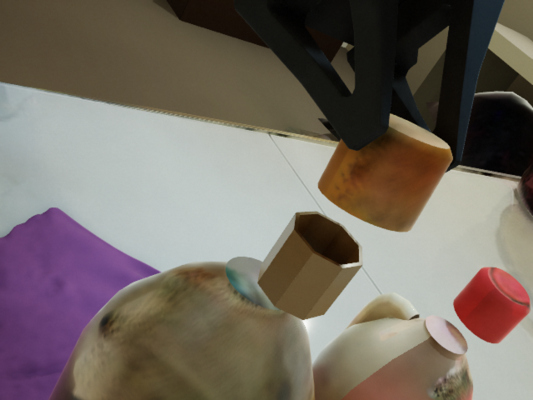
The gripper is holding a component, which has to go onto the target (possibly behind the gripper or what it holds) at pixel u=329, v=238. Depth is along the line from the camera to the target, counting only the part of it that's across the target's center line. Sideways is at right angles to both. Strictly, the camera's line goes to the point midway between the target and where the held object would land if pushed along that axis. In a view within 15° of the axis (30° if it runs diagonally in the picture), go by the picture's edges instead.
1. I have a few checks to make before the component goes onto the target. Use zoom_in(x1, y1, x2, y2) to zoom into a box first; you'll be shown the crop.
zoom_in(230, 50, 500, 320)
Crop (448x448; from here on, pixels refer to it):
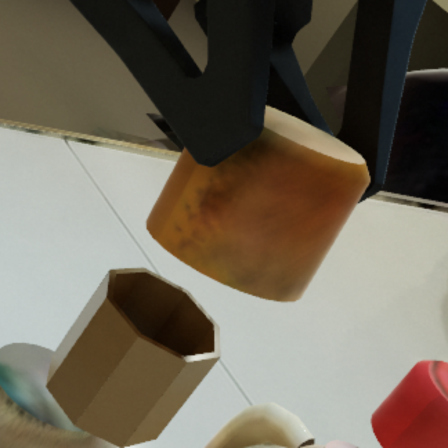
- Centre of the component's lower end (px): [224, 256]
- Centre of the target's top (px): [164, 312]
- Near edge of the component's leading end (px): [207, 277]
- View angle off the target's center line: 62 degrees
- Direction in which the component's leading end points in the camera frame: [-0.38, 0.86, 0.33]
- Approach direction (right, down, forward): [-0.47, 0.74, 0.48]
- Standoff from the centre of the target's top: 16.9 mm
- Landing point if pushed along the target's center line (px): [179, 317]
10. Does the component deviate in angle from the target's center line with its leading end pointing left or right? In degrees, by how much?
Right, 9 degrees
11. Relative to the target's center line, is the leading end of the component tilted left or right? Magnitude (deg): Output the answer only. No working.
Right, 9 degrees
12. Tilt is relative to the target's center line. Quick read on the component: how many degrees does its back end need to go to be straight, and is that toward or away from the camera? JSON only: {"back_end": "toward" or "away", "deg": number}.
{"back_end": "toward", "deg": 8}
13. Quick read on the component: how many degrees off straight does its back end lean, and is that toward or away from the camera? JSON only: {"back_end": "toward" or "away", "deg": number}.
{"back_end": "away", "deg": 8}
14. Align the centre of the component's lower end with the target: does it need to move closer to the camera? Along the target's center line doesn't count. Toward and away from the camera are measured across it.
Yes
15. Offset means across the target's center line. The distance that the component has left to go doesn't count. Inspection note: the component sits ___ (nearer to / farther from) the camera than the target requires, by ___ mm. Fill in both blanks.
Farther from, 2.0 mm
